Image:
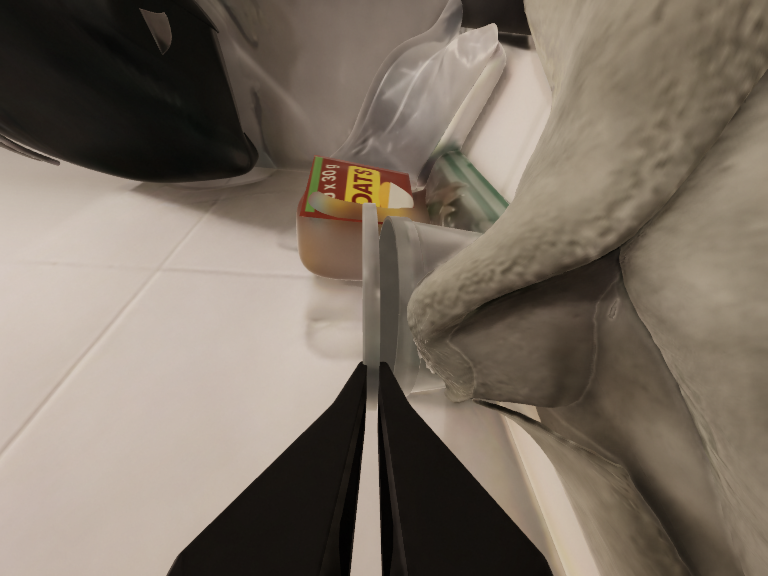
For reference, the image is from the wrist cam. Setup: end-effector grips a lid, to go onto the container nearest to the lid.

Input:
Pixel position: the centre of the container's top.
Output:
x=382, y=304
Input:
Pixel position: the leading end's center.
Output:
x=373, y=304
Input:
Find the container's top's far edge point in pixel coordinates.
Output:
x=373, y=304
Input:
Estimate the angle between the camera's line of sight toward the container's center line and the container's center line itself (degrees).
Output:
82
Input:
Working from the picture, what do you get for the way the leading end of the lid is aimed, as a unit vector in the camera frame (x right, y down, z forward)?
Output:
[1.00, 0.00, 0.09]
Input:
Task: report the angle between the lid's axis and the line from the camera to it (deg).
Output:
87
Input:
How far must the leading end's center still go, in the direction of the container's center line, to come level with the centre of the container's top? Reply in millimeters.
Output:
6.9 mm
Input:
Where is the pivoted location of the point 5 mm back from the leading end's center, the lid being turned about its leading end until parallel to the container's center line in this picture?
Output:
x=365, y=304
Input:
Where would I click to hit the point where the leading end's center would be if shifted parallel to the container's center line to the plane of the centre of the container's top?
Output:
x=384, y=304
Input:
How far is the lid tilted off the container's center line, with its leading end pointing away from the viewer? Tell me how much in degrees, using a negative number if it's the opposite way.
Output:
-3
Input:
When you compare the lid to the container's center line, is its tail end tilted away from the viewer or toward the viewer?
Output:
Away
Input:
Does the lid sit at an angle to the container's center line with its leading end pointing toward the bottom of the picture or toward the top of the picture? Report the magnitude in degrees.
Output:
1 degree up
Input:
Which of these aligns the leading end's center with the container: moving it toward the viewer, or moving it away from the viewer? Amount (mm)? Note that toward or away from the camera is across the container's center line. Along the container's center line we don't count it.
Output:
Hard to tell from this view: somewhere between 4.0 mm toward and 17.0 mm away. A closer look or another angle would help.
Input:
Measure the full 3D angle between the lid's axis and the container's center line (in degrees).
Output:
4
